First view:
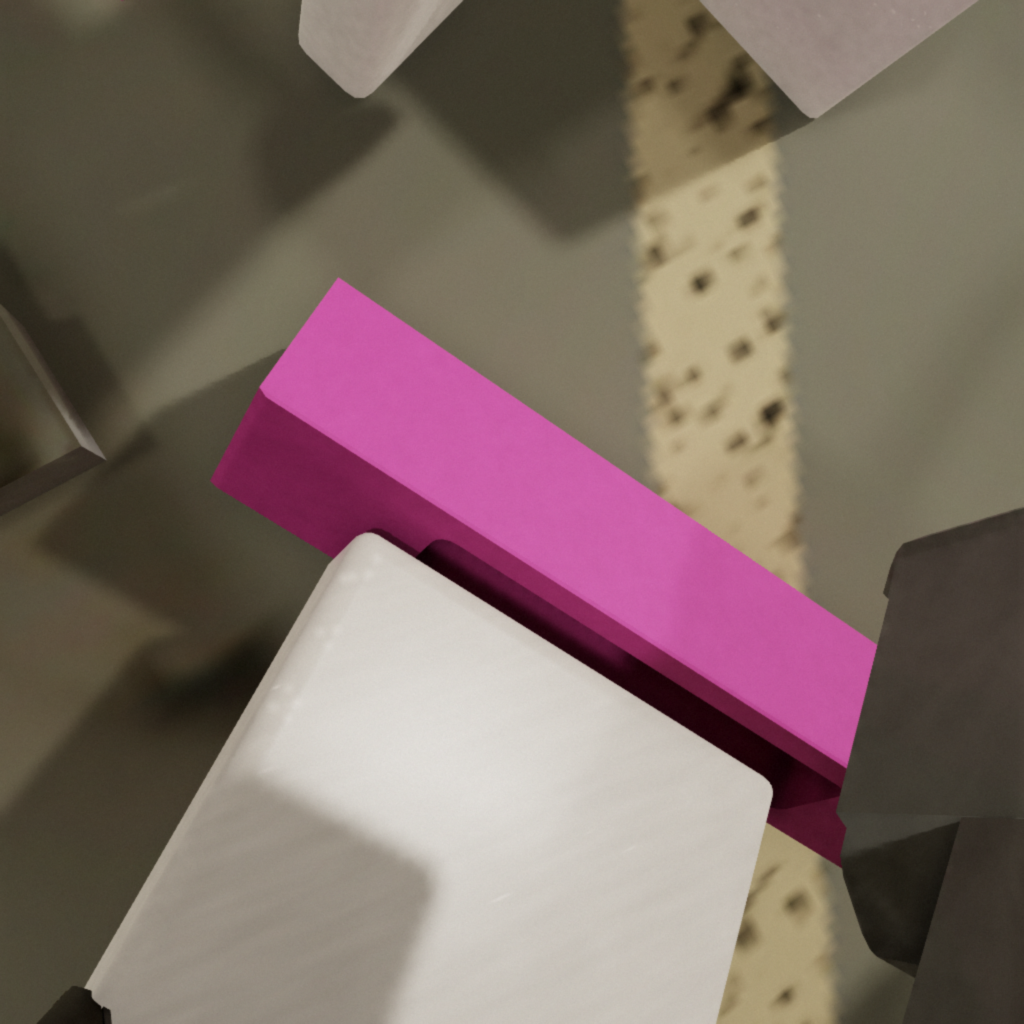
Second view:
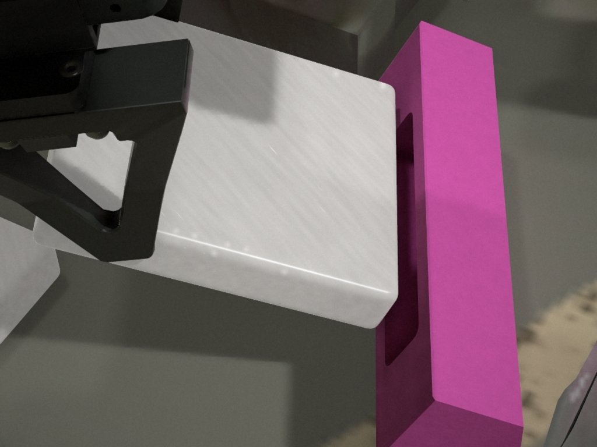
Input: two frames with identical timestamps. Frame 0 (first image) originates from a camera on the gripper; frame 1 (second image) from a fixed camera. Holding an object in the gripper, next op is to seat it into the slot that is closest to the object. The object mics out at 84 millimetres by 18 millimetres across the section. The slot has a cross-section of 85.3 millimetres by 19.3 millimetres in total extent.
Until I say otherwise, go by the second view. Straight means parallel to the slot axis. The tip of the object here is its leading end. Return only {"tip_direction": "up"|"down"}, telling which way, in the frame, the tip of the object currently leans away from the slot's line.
{"tip_direction": "up"}
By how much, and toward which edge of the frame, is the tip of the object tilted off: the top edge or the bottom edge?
3° toward the top edge
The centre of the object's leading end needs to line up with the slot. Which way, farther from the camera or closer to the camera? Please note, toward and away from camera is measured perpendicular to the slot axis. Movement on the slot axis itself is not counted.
Closer
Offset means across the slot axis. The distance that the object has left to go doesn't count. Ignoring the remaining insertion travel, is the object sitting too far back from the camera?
Yes.
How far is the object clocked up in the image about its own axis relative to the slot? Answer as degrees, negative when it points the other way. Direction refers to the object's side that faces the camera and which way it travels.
-1
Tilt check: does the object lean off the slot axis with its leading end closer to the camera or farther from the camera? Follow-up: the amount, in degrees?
Closer, 3 degrees
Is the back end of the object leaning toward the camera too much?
No
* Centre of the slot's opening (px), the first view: (624, 686)
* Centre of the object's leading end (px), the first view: (560, 670)
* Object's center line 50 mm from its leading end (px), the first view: (440, 971)
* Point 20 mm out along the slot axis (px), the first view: (591, 792)
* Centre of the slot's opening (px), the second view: (399, 232)
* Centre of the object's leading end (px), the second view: (387, 202)
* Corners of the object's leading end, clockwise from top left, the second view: (397, 85), (401, 298), (376, 332), (375, 121)
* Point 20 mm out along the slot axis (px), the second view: (337, 211)
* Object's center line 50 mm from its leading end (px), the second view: (226, 158)
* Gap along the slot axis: 3 mm
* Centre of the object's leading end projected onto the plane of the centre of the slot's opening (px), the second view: (396, 206)
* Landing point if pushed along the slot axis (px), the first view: (565, 655)
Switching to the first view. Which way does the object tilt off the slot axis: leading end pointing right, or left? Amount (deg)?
Right, 2 degrees
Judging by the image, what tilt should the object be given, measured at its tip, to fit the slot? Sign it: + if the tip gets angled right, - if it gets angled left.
-2°
